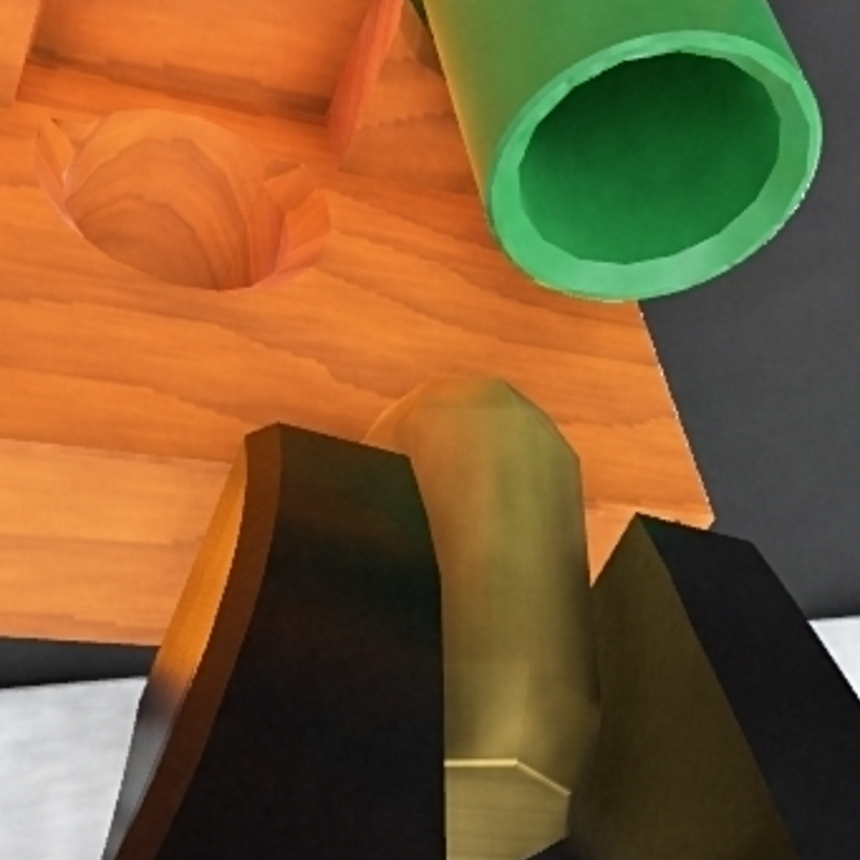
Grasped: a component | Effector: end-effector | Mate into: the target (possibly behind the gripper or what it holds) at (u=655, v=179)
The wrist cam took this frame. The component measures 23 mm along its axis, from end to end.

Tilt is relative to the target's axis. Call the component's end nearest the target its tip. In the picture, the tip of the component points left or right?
right
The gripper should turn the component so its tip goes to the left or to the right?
So the tip goes to the left.
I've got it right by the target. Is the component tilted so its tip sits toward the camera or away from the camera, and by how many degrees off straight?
Tip away from the camera, 7.0°
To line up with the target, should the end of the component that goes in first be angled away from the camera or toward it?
toward
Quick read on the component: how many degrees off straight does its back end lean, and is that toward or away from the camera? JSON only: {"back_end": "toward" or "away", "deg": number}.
{"back_end": "toward", "deg": 7.0}
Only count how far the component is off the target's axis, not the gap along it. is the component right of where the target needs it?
no
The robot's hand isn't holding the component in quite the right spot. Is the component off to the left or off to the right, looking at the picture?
It's off to the left.
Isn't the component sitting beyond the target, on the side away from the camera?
Yes
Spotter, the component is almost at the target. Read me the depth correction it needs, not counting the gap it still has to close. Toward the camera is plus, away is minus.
+4.0 mm
